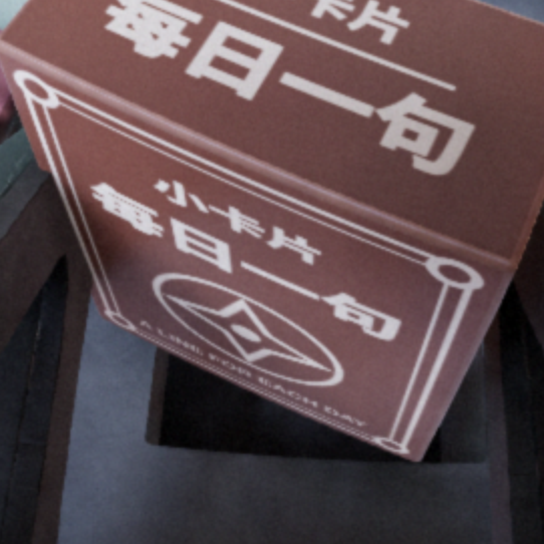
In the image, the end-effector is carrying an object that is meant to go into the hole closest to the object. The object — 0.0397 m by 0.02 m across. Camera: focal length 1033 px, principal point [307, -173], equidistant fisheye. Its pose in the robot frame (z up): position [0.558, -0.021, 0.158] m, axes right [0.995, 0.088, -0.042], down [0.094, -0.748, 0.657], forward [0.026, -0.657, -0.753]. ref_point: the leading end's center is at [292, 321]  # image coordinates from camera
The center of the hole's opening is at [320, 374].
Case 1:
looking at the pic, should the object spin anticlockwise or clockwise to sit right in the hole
anticlockwise

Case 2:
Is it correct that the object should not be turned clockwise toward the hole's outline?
Yes

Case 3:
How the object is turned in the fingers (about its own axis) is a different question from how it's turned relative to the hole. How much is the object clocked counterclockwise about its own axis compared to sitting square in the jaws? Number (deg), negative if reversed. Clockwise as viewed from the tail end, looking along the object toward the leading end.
-24

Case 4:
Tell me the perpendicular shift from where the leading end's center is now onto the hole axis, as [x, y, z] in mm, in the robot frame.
[5.2, 0.0, -0.1]

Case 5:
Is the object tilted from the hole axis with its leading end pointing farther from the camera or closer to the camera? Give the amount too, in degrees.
2° farther

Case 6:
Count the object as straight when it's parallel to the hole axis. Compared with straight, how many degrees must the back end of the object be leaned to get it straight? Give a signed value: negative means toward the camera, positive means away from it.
+2°

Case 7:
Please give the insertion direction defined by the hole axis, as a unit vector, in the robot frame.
[0.00, -1.00, 0.00]

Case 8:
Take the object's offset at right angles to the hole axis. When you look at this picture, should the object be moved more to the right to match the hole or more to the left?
right

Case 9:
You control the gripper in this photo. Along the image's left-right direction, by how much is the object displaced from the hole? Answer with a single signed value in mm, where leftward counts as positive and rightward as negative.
+5.1 mm

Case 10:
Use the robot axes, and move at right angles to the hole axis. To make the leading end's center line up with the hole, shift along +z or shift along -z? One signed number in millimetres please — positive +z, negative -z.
-0.1

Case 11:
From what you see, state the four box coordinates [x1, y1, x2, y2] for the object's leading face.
[98, 187, 484, 465]

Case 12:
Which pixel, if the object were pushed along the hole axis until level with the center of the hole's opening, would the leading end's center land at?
[280, 372]

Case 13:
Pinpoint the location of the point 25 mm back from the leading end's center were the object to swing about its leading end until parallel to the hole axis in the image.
[312, 227]

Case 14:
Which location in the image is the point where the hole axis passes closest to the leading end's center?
[337, 323]
